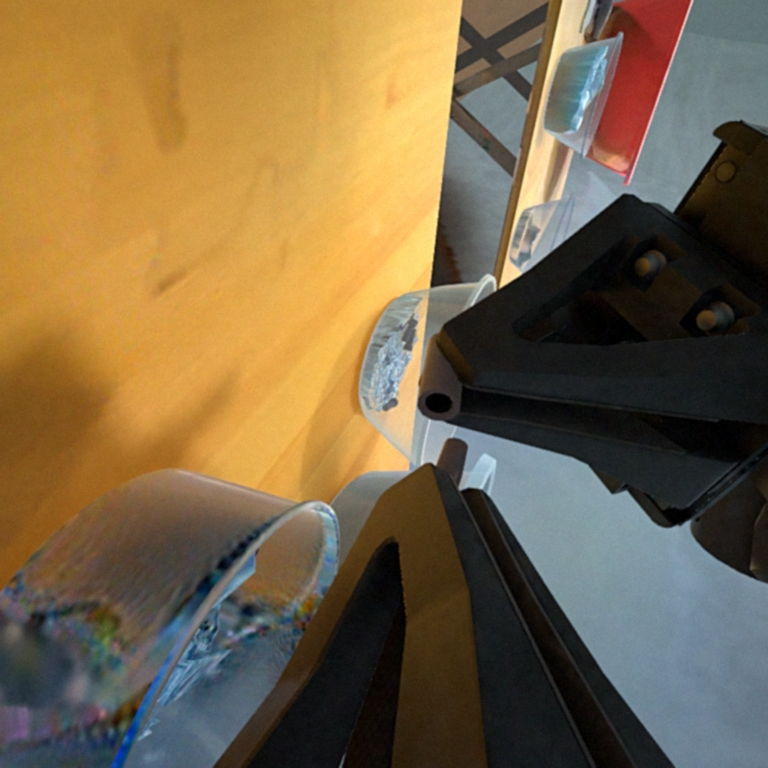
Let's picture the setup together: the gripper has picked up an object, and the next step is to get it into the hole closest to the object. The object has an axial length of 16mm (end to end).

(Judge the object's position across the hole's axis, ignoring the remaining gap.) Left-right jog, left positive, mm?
4.3 mm
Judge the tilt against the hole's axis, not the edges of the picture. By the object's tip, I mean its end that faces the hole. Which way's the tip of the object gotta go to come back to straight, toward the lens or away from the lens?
Away
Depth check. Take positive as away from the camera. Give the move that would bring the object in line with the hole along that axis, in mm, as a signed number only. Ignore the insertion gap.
-3.1
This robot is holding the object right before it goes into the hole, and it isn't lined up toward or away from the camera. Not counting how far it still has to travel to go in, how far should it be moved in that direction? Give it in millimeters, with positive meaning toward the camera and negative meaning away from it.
+3.1 mm
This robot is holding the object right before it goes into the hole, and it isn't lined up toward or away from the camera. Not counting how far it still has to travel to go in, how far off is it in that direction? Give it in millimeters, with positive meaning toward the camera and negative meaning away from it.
-3.1 mm
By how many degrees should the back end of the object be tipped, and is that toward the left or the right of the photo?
8°, toward the right.
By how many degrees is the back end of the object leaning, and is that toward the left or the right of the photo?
8°, toward the left.
